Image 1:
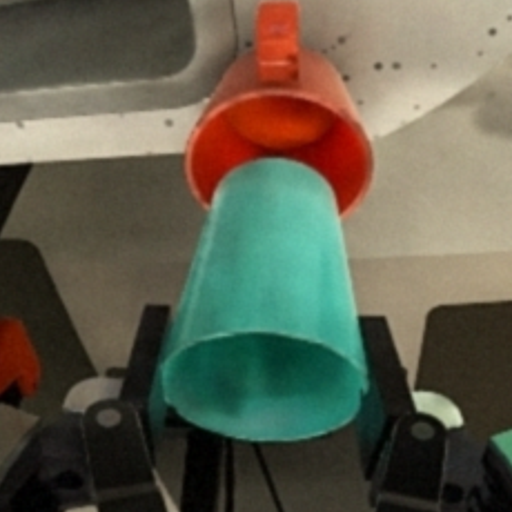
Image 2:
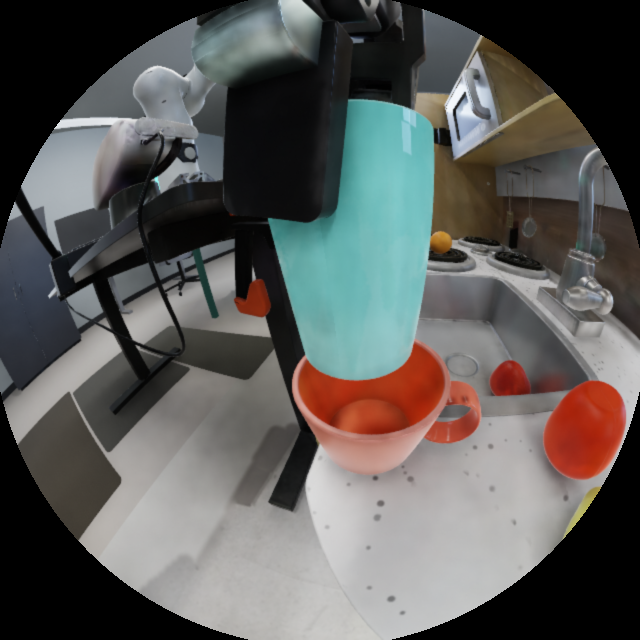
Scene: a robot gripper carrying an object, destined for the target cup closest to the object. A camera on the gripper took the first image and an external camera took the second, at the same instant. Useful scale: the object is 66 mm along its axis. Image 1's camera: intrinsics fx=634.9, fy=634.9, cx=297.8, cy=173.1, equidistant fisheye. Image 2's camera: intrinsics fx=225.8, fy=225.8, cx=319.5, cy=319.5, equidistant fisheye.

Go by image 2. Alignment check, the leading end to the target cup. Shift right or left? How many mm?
4.6 mm right

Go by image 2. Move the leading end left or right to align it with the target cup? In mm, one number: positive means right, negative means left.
4.6

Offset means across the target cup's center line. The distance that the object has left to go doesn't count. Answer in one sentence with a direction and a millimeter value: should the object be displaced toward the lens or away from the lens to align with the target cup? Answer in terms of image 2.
It should be displaced 1.9 mm toward the lens.

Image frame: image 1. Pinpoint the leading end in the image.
(274, 204)

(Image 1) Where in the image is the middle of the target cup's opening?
(278, 170)

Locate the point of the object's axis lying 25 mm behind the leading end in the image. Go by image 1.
(271, 266)

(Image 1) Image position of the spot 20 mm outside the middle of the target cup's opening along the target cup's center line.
(276, 214)

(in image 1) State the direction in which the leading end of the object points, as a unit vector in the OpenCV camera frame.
[0.01, -0.63, 0.78]

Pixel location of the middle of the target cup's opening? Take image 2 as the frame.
(371, 371)

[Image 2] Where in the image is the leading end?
(358, 345)

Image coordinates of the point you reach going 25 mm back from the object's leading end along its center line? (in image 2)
(355, 275)

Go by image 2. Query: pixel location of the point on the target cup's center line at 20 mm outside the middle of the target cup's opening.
(371, 323)

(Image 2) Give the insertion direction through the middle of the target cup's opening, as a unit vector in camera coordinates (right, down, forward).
[0.12, 0.88, 0.46]

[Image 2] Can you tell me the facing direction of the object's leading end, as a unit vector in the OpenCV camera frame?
[0.12, 0.88, 0.46]

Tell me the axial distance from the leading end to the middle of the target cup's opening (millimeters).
10.2

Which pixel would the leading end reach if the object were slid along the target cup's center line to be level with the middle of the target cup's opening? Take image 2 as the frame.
(359, 367)

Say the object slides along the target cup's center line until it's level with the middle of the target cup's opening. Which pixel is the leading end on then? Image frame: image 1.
(275, 183)

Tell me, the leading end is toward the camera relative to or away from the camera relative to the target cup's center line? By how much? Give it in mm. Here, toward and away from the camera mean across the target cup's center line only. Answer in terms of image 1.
4.9 mm away
